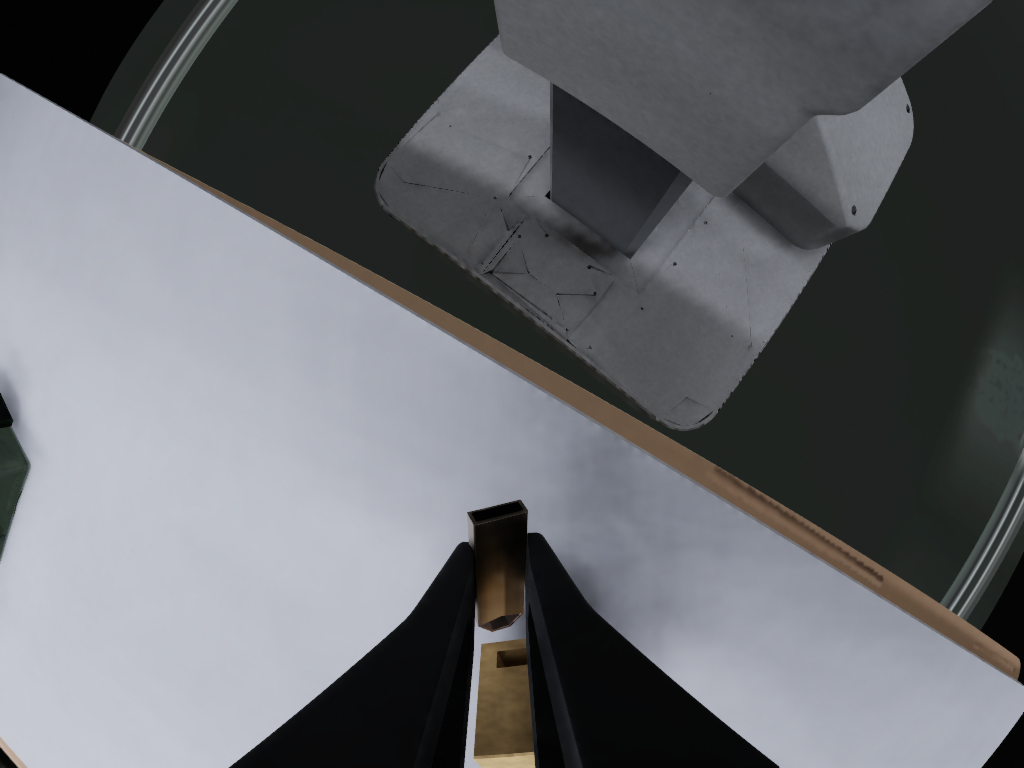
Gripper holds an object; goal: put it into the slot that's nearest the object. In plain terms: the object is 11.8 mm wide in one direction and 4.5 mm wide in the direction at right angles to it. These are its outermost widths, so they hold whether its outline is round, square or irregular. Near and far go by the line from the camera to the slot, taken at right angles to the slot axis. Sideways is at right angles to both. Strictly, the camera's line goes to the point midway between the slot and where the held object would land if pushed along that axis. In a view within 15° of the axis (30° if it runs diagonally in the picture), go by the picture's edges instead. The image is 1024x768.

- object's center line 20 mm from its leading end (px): (497, 570)
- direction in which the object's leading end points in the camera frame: [-0.01, 0.90, 0.44]
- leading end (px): (498, 623)
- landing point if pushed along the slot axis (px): (520, 667)
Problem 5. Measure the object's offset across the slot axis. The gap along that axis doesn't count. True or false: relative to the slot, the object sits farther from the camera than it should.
False
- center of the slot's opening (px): (519, 657)
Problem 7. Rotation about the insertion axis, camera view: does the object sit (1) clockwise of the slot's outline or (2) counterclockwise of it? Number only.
2
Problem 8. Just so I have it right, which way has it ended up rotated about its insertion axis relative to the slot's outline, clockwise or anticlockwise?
Anticlockwise
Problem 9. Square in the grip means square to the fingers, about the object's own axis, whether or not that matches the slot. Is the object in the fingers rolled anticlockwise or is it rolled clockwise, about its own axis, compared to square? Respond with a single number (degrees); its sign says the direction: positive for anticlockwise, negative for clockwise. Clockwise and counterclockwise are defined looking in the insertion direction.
22
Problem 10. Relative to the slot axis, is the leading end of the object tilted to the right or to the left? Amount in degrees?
15° left
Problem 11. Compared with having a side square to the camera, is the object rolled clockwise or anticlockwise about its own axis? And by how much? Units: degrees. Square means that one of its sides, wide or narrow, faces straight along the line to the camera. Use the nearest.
21° anticlockwise
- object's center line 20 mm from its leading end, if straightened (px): (473, 572)
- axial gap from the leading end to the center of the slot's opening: 22.1 mm
